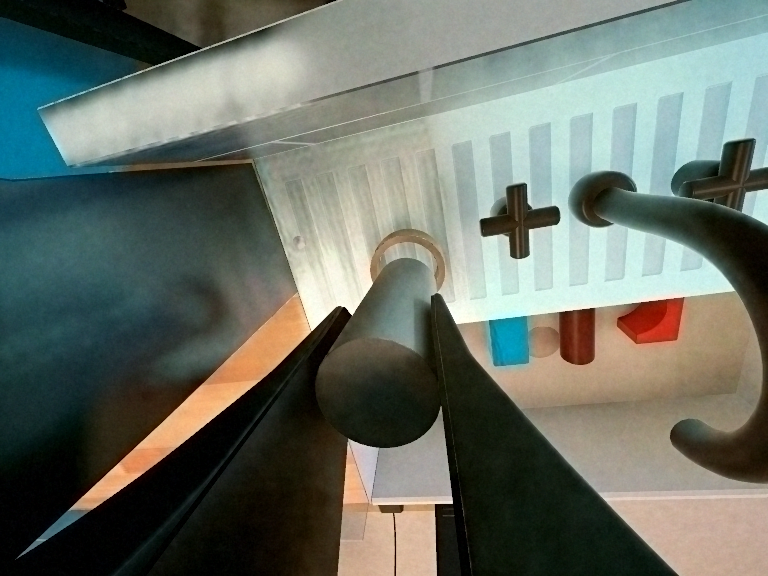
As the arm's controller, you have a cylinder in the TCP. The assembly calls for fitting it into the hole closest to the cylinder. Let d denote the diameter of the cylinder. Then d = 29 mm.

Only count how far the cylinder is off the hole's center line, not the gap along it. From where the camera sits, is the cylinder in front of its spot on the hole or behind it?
behind
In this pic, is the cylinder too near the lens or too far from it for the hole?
Too far
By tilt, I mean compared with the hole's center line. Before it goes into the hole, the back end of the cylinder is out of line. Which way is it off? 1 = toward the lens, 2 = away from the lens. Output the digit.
1
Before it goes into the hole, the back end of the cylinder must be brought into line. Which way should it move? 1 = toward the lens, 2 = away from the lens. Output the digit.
2
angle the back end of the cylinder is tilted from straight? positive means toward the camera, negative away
+6°
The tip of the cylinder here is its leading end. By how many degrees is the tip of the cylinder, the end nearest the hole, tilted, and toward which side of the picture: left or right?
2° to the right
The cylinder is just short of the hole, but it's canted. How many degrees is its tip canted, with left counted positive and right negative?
-2°
